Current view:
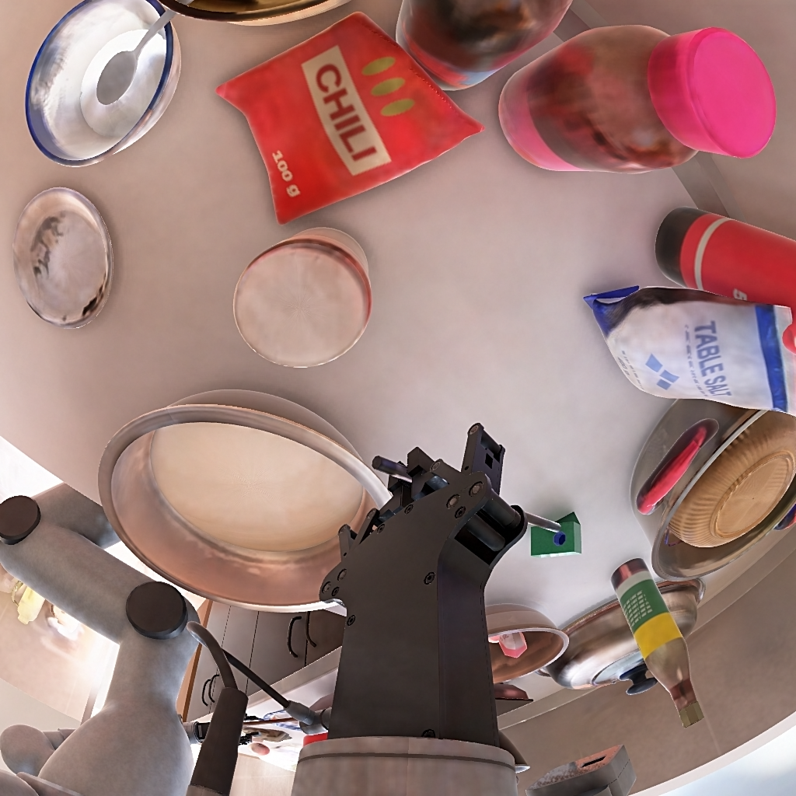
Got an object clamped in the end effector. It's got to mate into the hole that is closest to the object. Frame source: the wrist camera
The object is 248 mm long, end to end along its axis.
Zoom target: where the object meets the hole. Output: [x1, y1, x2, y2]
[520, 470, 620, 570]
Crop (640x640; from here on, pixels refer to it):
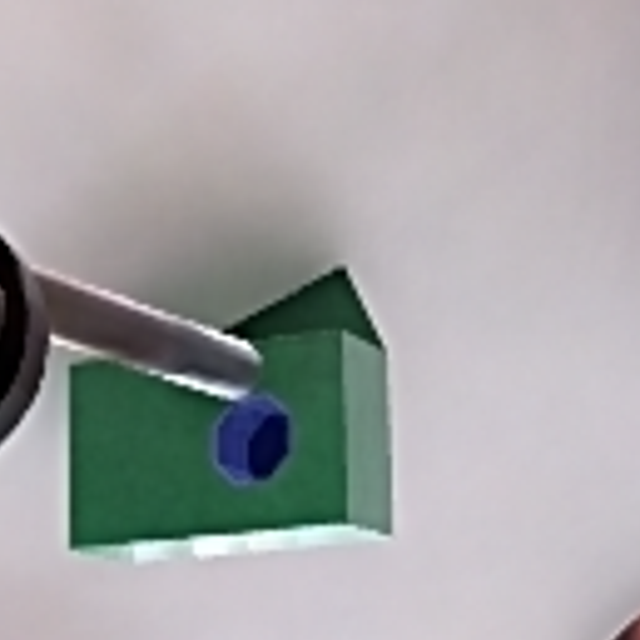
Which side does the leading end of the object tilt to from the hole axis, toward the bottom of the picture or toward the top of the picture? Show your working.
Leading end at (239, 370)
50 mm back along its center line: (119, 330)
If it were straight, that would be at (121, 319)
The difference has a component of 11.0 px toward the bottom of the picture
At about 7.72 px/mm, that's 11.0 / 7.72 = 1.4 mm
Its rear end leans asin(1.4 / 50) = 2° that way, so its leading end points toward the top of the picture
So: up
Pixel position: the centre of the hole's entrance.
(252, 439)
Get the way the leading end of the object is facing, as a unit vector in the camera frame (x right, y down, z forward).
[0.64, 0.37, 0.67]
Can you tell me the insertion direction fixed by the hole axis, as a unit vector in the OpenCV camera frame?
[0.63, 0.40, 0.66]
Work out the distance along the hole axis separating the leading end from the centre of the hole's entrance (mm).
15.3
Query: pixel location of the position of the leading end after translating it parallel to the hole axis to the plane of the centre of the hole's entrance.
(269, 384)
